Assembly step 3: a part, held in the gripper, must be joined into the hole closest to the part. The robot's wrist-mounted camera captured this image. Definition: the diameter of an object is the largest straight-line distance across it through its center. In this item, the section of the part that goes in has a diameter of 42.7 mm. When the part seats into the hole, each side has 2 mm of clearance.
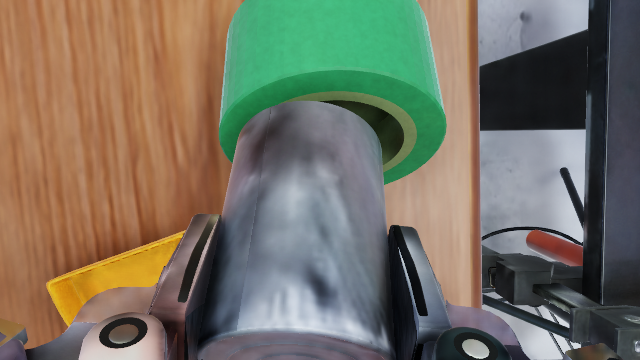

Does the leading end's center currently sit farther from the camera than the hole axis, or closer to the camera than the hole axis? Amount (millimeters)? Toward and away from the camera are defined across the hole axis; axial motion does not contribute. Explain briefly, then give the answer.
Leading end at (309, 155), hole at (332, 144)
Gap along the axis ≈ 11.4 mm
Pushed straight in, it lands at (308, 124)
Its miss has a component of 21.1 px closer to the camera
Scale that way ≈ 1.76 px/mm
Offset = 21.1 / 1.76 = 12.0 mm
Answer: Closer, 12.0 mm
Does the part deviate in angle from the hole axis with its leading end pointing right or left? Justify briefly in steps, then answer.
Leading end at (309, 155)
50 mm back along its center line: (297, 317)
If it were straight, that would be at (312, 330)
The difference has a component of 12.9 px left
At about 4.23 px/mm, that's 12.9 / 4.23 = 3.0 mm
Its tail end leans asin(3.0 / 50) = 3° that way, so its leading end points right
Answer: Right
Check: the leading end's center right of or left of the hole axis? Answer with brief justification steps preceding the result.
Leading end at (309, 155), hole at (332, 144)
Gap along the axis ≈ 11.4 mm
Pushed straight in, it lands at (308, 124)
Its miss has a component of 23.3 px left
Scale that way ≈ 3.14 px/mm
Offset = 23.3 / 3.14 = 7.4 mm
Answer: Left
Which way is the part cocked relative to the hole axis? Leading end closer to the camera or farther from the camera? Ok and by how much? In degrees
Farther, 11°
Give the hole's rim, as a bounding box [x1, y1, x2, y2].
[261, 100, 403, 178]
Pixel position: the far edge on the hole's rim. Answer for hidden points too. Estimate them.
(332, 178)
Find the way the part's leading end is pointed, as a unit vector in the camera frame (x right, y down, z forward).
[0.04, -0.77, 0.64]
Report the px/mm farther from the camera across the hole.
1.6
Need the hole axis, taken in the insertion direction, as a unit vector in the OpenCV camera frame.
[-0.03, -0.88, 0.48]
